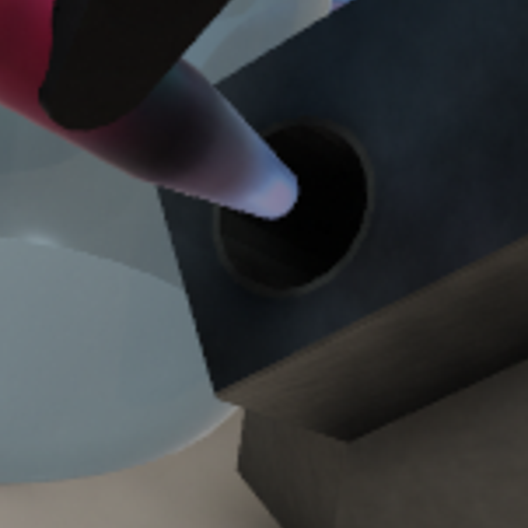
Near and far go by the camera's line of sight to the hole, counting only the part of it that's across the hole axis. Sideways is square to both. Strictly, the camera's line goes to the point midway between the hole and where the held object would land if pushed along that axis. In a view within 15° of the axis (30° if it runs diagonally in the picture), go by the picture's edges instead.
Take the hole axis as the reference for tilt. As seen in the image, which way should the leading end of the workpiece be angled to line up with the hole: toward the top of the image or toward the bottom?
top
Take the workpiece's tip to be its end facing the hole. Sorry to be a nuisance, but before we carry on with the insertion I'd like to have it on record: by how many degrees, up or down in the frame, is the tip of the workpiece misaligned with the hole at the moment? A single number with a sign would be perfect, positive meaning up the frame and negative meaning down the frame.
-2.5°
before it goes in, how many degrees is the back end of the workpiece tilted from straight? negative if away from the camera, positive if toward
+2.2°
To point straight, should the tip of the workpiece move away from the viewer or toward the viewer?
toward
